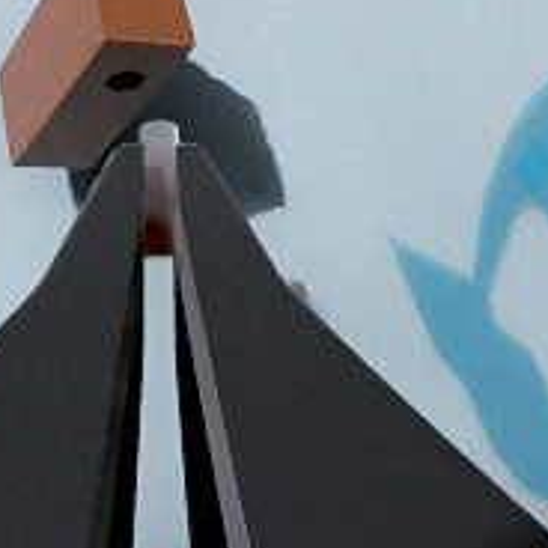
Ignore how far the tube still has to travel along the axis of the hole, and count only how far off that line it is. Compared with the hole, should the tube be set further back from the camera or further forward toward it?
Further forward
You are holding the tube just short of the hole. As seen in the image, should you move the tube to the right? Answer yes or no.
No
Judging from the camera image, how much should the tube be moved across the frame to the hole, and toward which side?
2.8 mm toward the left
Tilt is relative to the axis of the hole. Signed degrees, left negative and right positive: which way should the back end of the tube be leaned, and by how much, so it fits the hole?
+12°
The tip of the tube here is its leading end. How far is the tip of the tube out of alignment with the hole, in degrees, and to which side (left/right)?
12 degrees, right
